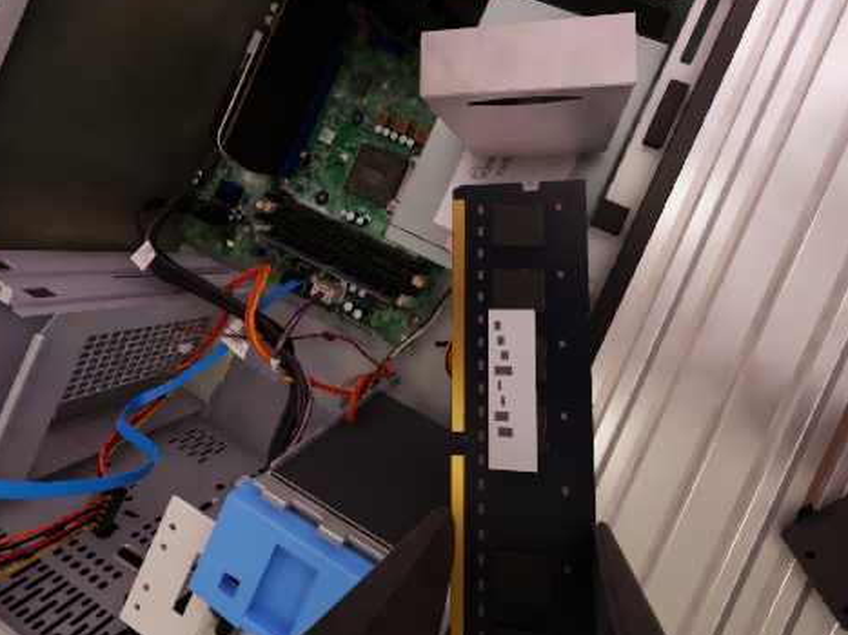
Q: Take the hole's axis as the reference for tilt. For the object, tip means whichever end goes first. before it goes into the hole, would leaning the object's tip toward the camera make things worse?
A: no

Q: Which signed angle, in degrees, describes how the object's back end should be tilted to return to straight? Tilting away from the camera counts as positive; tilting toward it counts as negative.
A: +3°

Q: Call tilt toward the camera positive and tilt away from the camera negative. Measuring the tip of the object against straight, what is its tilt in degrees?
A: -3°

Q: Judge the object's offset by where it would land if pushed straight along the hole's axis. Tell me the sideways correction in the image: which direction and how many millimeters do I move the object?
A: Right, 1.3 mm

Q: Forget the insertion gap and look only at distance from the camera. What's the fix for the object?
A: Move it away from the camera.

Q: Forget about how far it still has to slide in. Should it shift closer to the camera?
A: No

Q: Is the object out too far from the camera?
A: No
